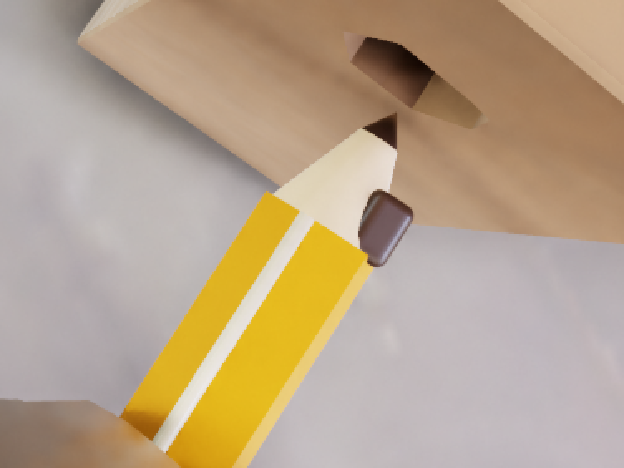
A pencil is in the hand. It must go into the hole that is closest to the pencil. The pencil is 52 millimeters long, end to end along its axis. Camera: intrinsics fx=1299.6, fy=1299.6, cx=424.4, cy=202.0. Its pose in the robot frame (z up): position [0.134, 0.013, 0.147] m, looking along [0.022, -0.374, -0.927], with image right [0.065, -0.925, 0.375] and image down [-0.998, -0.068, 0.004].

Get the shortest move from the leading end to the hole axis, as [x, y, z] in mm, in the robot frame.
[1.3, 2.2, 8.3]
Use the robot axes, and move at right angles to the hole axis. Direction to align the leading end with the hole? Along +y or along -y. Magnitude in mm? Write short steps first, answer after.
Move right ≈ -0.3 mm, along [-0.48, -0.84, 0.26]
Move farther from the camera ≈ -8.7 mm, along [-0.13, -0.23, -0.96]
y: -0.3 × -0.84 + -8.7 × -0.23 = 2.3 mm
Answer: +y, 2.3 mm
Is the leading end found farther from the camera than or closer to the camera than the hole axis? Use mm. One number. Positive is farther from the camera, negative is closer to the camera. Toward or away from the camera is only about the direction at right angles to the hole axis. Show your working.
Leading end at (396, 111), hole at (411, 81)
Gap along the axis ≈ 0.0 mm
Pushed straight in, it lands at (397, 111)
Its miss has a component of 32.8 px farther from the camera
Scale that way ≈ 3.79 px/mm
Offset = 32.8 / 3.79 = 8.7 mm
Answer: 8.7
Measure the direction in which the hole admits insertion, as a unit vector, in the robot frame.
[0.87, -0.50, 0.00]
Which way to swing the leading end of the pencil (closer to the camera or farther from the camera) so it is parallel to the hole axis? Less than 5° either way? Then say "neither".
farther
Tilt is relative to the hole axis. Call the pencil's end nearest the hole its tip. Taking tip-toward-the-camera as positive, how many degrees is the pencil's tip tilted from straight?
7 degrees
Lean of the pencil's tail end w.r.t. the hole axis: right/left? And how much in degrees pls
0°
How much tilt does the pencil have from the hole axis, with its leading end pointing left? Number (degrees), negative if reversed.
0
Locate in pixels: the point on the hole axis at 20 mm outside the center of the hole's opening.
(247, 338)
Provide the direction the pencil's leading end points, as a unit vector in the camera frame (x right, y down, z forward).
[0.53, -0.84, 0.09]
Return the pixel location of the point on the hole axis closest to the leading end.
(411, 82)
